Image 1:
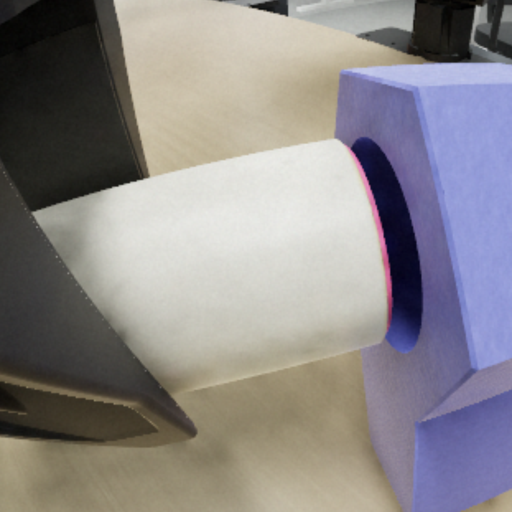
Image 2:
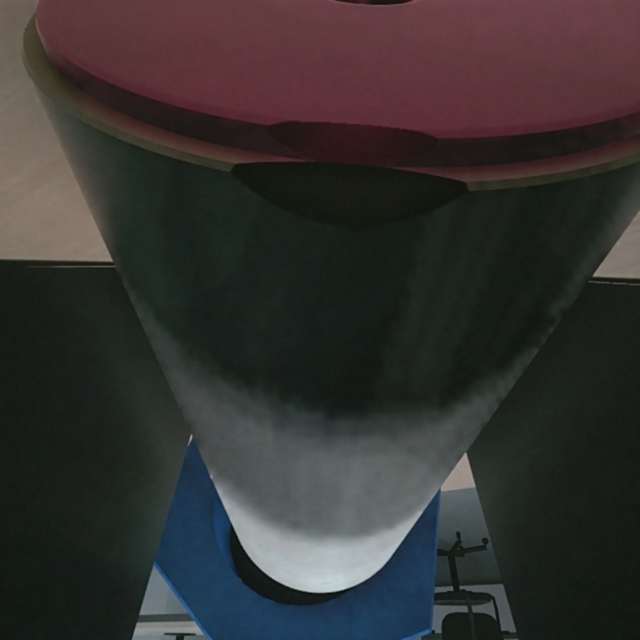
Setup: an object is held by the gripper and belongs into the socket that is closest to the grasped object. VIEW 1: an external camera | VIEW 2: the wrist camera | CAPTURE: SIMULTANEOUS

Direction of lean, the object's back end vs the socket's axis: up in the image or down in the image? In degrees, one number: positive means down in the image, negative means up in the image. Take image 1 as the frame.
0.9
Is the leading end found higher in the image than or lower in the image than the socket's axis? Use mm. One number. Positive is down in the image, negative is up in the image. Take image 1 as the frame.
-2
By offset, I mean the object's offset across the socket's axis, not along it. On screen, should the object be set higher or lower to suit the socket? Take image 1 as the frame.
lower
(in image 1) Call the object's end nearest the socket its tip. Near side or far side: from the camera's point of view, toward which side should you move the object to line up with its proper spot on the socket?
Near side
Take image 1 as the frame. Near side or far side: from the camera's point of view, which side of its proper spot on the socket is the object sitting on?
Far side
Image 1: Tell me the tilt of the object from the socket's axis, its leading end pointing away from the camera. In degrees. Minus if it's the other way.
-1.3
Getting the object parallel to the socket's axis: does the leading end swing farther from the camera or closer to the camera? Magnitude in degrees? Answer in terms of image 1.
farther, 1.3°
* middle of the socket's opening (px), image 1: [376, 246]
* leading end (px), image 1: [358, 240]
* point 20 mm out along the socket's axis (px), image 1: [278, 267]
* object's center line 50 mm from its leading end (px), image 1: [125, 295]
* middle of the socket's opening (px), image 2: [303, 500]
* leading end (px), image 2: [319, 491]
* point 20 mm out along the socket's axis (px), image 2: [302, 472]
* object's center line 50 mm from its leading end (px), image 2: [329, 384]
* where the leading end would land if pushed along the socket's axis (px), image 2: [319, 494]
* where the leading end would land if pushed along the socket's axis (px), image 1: [369, 238]
